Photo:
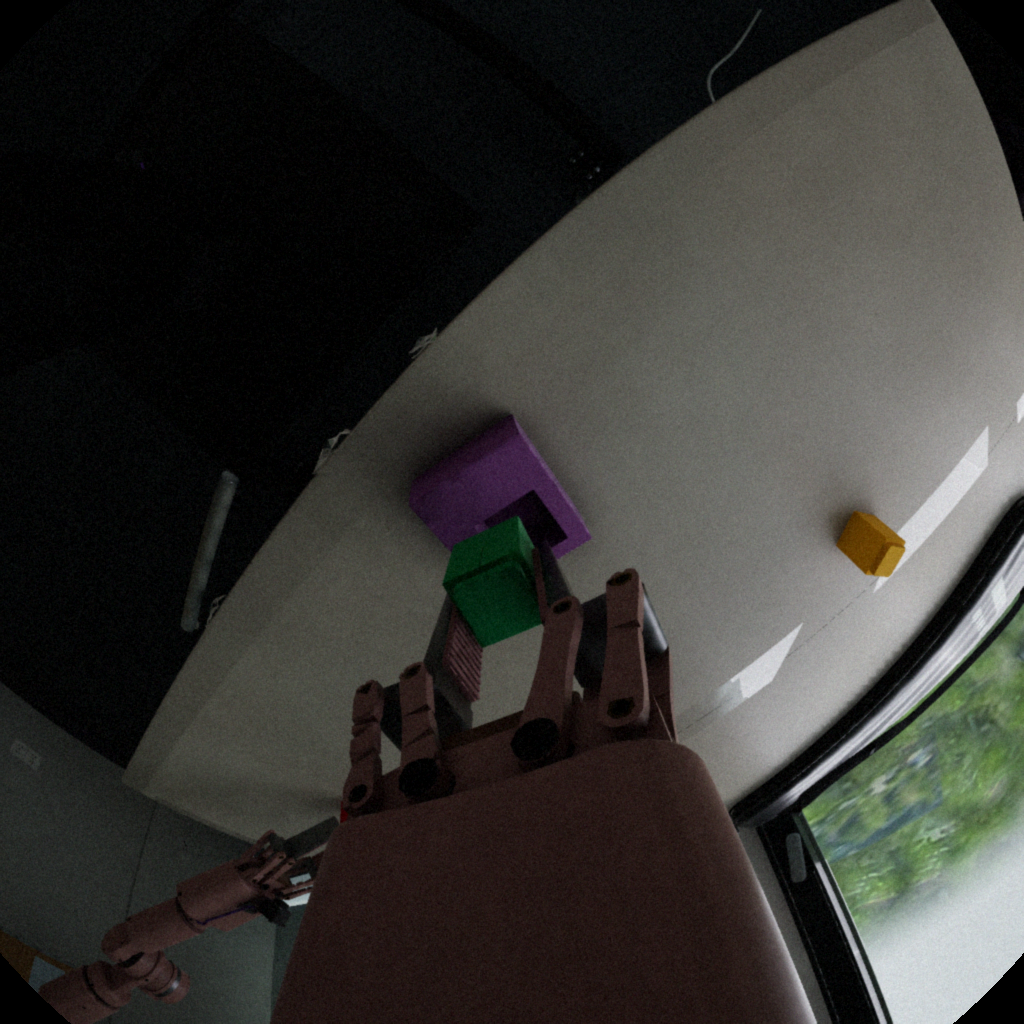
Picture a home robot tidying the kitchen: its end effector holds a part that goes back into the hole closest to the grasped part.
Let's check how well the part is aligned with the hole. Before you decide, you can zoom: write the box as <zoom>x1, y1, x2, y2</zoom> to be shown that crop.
<zoom>340, 450, 570, 680</zoom>
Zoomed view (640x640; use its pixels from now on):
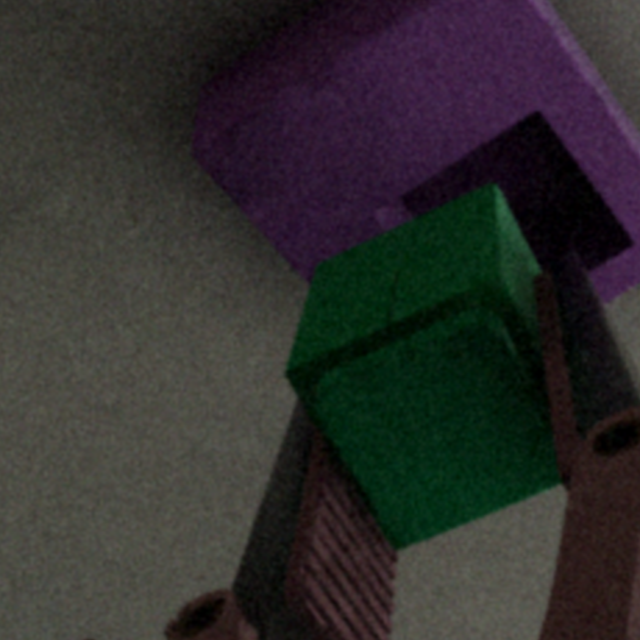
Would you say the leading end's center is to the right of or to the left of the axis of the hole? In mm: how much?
left, 12.1 mm
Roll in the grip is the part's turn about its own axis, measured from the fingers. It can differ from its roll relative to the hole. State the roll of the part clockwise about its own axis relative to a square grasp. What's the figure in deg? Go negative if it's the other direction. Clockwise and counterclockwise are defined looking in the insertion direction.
1
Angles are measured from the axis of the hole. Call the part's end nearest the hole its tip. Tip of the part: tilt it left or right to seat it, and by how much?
Left by 4°
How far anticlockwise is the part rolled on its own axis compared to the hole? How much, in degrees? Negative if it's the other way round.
-8
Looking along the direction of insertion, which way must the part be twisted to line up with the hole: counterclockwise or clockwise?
counterclockwise
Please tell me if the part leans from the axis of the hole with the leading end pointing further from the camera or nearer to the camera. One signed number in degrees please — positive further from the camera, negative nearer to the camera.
14
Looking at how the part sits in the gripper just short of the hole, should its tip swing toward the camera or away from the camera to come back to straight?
Its tip should swing 14° toward the camera.
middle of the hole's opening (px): (507, 229)
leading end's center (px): (449, 306)
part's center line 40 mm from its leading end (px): (443, 427)
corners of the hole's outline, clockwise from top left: (372, 214), (538, 109), (635, 244), (478, 337)
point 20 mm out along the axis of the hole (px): (524, 296)
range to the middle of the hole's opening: 22.5 cm
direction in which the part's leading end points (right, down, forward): [0.00, -0.30, 0.95]
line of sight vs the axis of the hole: 34°
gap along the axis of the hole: 19.9 mm
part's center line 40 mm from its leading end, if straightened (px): (479, 478)
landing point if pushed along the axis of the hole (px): (437, 239)
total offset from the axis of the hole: 12.2 mm
